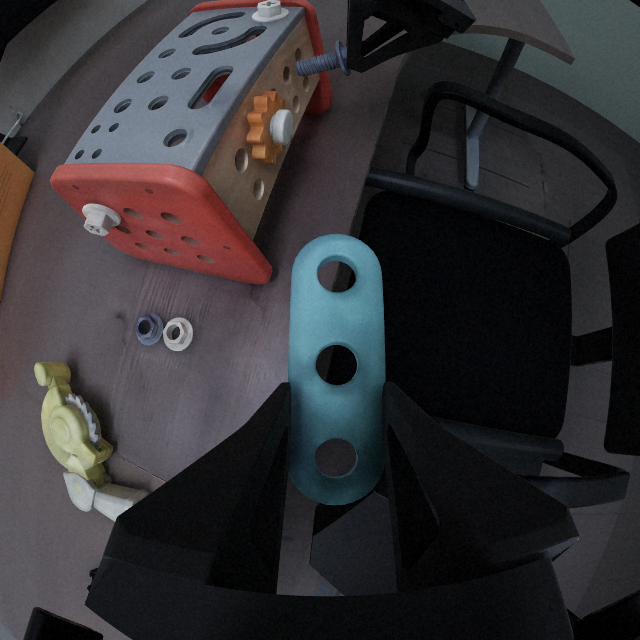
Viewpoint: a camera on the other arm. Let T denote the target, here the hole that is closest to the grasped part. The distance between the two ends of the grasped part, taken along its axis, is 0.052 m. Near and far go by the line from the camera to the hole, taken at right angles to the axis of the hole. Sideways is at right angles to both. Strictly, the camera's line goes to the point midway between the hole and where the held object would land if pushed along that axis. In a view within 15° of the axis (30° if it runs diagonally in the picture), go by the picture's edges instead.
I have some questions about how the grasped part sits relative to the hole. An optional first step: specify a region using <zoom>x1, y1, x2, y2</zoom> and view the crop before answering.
<zoom>260, 30, 360, 130</zoom>
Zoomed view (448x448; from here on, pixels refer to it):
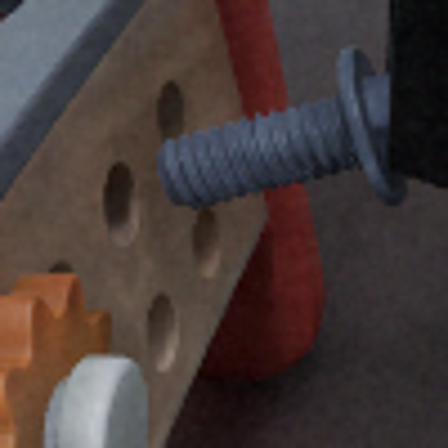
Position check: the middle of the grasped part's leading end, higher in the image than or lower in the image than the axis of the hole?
Higher
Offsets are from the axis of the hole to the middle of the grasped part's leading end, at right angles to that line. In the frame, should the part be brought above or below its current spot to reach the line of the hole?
Below
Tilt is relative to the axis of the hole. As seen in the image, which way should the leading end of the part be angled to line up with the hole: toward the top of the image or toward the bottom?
top
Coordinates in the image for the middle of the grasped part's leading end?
(169,175)
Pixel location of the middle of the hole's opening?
(121,204)
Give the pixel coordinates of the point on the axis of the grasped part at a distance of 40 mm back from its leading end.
(372,124)
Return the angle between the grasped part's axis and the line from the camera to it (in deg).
72 degrees
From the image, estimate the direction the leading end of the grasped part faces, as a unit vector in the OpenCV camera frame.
[-0.93, 0.01, 0.36]
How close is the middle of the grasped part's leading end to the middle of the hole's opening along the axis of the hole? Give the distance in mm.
8.5 mm
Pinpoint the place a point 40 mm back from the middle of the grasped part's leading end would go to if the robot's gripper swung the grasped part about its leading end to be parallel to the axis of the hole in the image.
(377,170)
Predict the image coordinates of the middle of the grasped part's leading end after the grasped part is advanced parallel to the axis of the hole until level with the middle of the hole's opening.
(128,178)
